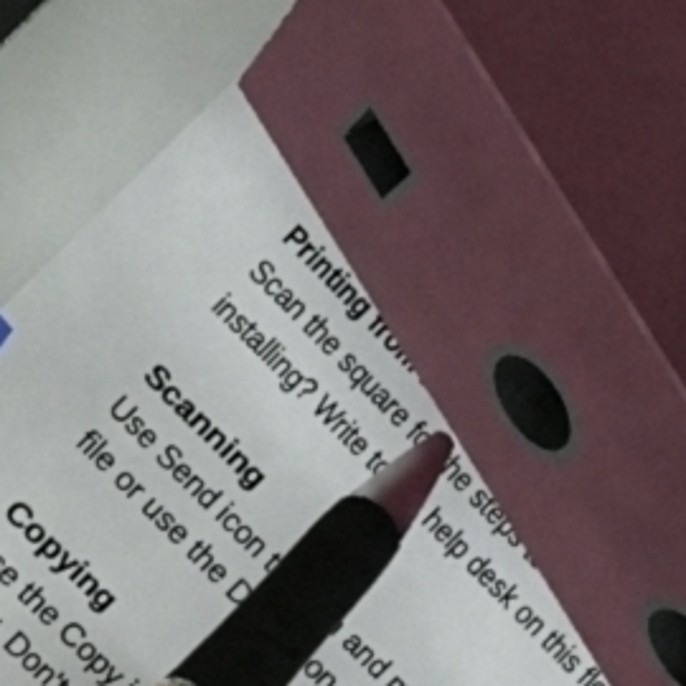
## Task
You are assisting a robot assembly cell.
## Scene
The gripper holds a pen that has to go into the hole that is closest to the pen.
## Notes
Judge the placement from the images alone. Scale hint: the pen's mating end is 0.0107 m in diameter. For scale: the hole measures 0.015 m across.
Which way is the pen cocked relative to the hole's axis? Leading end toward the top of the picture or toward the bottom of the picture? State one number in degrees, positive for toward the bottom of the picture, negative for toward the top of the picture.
-12
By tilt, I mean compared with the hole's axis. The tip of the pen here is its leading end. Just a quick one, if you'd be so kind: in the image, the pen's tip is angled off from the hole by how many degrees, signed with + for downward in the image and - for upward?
-12°
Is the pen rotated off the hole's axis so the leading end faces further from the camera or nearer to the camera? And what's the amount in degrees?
13° further
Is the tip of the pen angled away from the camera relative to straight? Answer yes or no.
yes
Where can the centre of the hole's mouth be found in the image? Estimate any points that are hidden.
(531, 403)
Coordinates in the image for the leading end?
(444, 440)
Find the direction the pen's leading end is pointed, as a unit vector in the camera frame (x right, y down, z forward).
[0.60, -0.57, 0.57]
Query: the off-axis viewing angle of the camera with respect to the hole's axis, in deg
60
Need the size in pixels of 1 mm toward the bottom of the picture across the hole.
7.3
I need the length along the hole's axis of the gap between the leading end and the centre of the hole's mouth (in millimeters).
14.5
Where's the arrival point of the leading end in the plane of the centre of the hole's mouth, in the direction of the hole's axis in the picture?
(524, 389)
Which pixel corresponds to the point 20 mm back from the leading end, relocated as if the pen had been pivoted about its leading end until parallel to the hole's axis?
(327, 514)
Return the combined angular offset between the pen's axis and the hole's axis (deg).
18
